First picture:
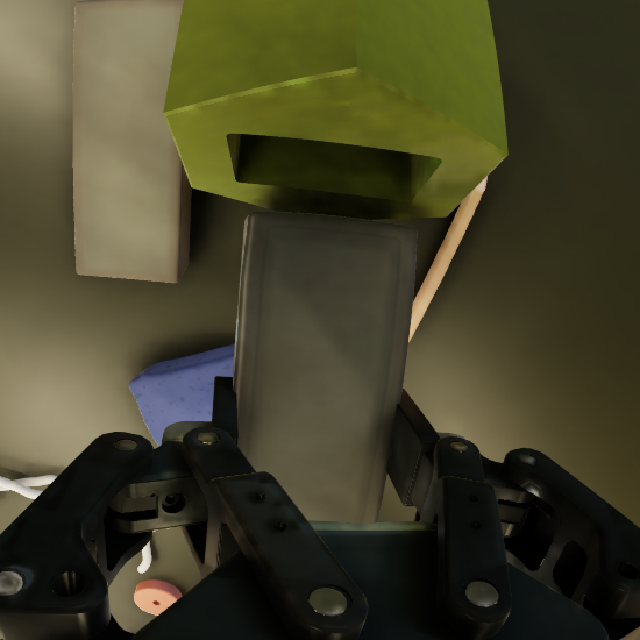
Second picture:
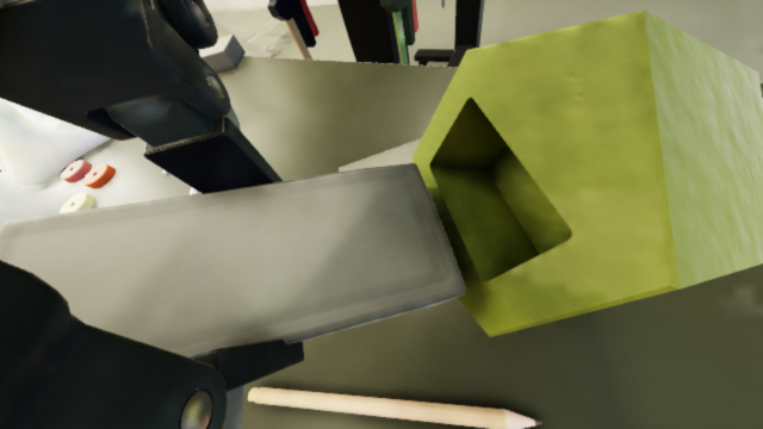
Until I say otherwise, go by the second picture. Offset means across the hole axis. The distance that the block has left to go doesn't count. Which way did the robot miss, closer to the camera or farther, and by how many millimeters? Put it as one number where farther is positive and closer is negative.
+20 mm
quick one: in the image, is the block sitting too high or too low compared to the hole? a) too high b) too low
b
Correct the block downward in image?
No
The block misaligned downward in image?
Yes
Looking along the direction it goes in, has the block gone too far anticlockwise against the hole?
No
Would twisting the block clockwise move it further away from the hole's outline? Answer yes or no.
Yes
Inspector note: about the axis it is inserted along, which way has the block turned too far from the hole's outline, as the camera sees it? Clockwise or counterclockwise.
clockwise
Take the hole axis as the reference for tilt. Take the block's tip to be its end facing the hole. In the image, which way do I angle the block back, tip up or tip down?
Tip down
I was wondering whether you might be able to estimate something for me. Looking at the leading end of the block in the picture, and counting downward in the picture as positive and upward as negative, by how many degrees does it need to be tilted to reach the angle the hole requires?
+8°
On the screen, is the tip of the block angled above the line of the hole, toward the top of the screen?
Yes
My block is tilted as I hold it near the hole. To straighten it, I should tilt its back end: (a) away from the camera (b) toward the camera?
b
